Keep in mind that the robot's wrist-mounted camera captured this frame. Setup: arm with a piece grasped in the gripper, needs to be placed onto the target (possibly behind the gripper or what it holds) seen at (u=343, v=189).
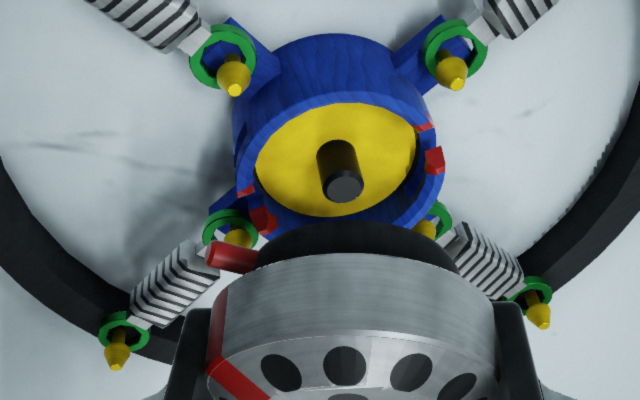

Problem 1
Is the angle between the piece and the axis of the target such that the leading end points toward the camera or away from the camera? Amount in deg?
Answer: toward, 14 deg

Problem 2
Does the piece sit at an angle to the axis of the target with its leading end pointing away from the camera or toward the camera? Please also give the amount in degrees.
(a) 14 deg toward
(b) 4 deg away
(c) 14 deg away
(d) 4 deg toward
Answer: a

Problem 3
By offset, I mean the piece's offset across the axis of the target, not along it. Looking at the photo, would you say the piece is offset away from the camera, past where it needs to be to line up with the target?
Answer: No

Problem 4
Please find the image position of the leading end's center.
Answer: [352, 272]

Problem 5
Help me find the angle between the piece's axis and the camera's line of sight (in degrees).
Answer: 62 deg

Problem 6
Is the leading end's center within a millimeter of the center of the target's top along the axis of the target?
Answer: no

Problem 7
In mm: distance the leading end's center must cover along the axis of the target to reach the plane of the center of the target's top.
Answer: 40.6 mm

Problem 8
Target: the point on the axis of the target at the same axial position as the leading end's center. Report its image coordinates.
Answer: [368, 295]

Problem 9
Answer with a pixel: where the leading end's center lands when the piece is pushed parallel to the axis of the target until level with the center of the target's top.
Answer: [328, 166]

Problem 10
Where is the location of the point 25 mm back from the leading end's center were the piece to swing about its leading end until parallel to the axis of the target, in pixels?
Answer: [370, 357]
